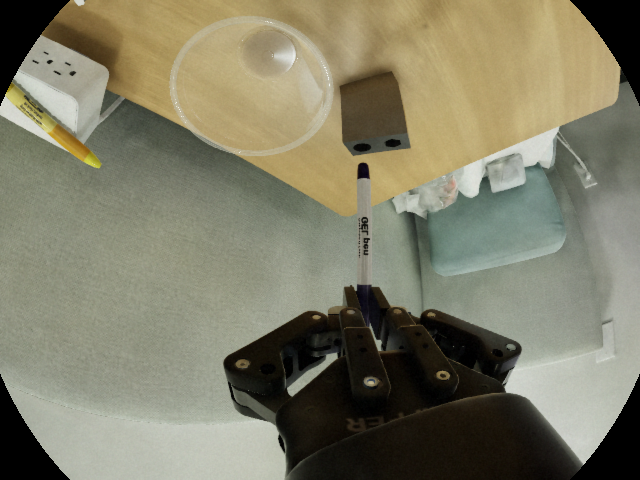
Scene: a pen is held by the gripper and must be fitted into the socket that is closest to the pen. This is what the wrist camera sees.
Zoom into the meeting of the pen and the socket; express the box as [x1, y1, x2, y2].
[310, 110, 410, 210]
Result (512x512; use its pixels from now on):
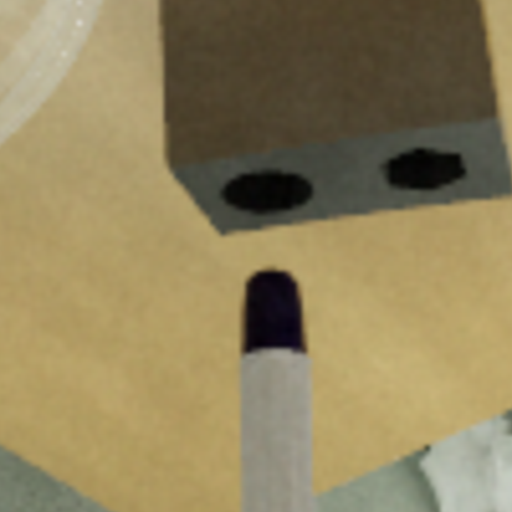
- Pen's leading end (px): (271, 272)
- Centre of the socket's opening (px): (267, 192)
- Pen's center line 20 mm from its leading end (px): (275, 397)
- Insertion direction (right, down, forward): [0.01, -0.99, 0.10]
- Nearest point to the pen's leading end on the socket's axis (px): (271, 264)
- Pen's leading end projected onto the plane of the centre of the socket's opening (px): (266, 201)
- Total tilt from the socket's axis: 1°
